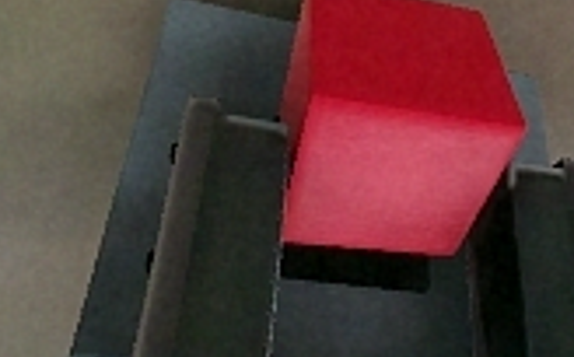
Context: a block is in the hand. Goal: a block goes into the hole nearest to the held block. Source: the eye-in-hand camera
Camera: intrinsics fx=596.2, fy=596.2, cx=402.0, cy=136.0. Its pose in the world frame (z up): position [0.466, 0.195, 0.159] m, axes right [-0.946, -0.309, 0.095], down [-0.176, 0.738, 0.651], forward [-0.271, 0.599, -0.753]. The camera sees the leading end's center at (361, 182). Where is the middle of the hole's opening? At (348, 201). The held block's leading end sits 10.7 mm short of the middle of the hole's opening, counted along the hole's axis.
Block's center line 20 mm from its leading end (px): (387, 109)
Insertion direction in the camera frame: [-0.32, 0.48, 0.81]

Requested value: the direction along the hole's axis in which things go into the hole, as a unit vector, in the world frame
[0.00, 0.94, -0.33]

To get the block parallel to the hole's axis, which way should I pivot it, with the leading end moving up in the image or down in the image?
Up

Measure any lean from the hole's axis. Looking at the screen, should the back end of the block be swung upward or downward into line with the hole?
downward

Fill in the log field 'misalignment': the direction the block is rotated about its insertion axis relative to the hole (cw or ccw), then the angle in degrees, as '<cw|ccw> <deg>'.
ccw 2

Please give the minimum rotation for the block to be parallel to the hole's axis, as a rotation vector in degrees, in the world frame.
[-17, 0, -1]

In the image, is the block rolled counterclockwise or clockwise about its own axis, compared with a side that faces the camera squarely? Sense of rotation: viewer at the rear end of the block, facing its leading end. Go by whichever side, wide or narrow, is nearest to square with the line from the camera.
Counterclockwise

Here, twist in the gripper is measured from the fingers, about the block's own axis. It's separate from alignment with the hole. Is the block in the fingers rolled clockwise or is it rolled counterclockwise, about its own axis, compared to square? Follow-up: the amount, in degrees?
2 degrees counterclockwise

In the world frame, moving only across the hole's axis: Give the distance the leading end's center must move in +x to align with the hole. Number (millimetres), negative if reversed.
0
